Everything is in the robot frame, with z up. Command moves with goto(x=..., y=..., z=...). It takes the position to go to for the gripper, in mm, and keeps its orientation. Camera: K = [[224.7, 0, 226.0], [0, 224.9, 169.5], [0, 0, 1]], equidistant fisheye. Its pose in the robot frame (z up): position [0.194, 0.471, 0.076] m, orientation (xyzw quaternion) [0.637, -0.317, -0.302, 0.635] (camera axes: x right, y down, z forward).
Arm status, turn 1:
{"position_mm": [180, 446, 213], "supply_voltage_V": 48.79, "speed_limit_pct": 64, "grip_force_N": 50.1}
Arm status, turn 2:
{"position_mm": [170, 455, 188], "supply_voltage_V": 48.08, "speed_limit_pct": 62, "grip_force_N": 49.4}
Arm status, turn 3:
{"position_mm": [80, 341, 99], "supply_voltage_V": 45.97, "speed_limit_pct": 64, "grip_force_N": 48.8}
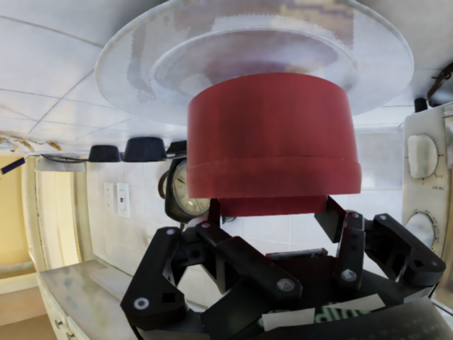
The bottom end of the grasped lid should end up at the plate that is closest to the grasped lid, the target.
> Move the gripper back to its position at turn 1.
goto(x=180, y=446, z=213)

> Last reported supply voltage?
45.97 V
